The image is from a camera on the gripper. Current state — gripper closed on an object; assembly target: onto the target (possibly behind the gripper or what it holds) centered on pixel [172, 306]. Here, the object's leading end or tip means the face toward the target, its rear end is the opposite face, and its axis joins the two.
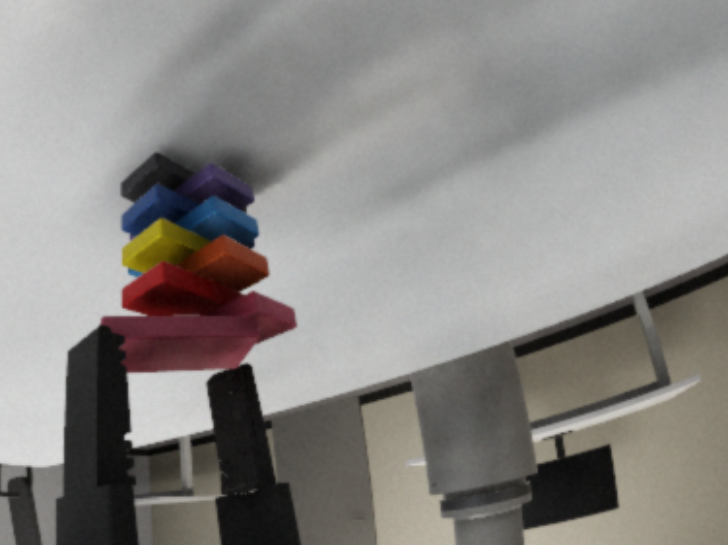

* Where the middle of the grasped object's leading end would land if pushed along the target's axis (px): (172, 305)
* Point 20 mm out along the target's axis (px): (175, 372)
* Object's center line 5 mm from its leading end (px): (177, 350)
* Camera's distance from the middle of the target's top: 13.0 cm
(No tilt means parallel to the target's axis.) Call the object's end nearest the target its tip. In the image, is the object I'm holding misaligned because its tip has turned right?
No
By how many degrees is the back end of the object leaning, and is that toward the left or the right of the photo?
7.2°, toward the right.
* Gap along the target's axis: 9.0 mm
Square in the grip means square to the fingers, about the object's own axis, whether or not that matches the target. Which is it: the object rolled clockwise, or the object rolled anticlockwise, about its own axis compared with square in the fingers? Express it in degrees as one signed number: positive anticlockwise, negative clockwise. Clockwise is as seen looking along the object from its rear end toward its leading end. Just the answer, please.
25.0
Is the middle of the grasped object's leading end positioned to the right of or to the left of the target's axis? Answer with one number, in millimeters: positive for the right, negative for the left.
0.1
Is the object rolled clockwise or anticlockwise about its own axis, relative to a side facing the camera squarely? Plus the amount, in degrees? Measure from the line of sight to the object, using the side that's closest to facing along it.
Clockwise, 20.3°
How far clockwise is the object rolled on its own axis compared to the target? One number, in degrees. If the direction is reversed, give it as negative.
-25.6
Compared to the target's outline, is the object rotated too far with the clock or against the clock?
against
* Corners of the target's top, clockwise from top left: (119, 308), (163, 280), (225, 304), (179, 326)
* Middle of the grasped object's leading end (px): (174, 334)
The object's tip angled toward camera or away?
away
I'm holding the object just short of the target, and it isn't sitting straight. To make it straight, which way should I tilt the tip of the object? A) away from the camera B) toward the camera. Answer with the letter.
B
